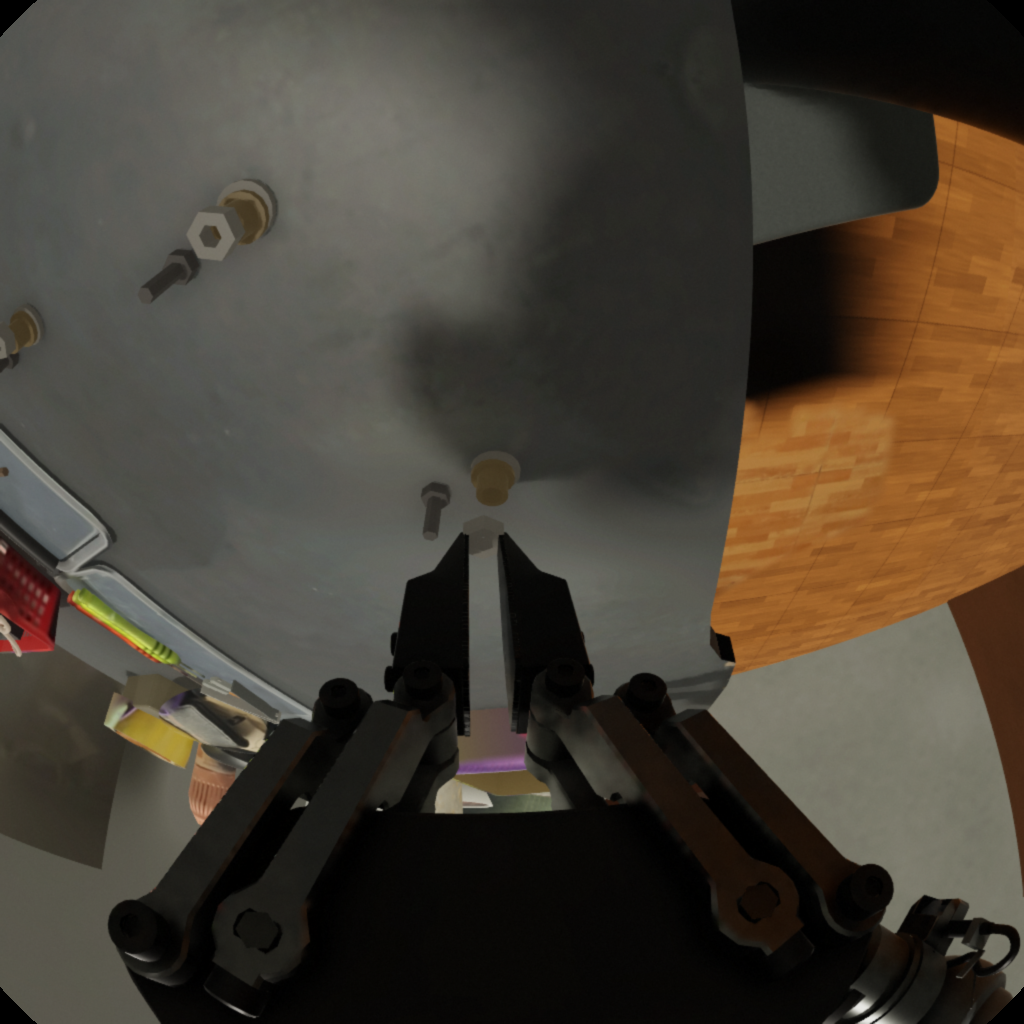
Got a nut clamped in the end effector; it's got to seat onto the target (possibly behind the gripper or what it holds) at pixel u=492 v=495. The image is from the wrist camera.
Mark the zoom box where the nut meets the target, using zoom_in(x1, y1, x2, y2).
zoom_in(430, 440, 540, 550)
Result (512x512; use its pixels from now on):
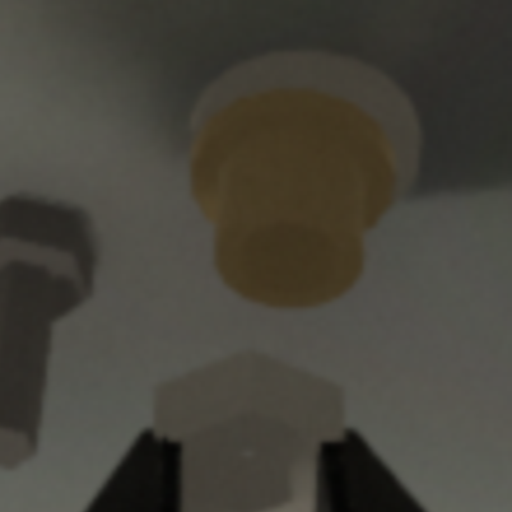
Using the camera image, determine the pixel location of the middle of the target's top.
[289, 259]
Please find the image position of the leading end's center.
[247, 423]
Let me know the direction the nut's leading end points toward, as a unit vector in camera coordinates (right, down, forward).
[-0.06, -0.71, 0.70]
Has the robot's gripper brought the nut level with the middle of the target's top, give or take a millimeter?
no
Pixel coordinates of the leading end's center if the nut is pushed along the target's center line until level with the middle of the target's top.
[257, 241]
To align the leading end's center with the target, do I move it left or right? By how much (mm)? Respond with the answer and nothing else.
right, 2.1 mm
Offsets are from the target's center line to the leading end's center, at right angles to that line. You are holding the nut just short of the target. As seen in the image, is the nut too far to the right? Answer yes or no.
No
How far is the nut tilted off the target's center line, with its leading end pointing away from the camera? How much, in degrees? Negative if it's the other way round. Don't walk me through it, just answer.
+4.3
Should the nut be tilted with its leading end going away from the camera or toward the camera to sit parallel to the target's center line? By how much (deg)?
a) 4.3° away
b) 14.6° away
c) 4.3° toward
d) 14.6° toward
c
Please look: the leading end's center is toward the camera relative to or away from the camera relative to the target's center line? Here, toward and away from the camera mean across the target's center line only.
toward
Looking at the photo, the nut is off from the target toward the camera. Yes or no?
Yes
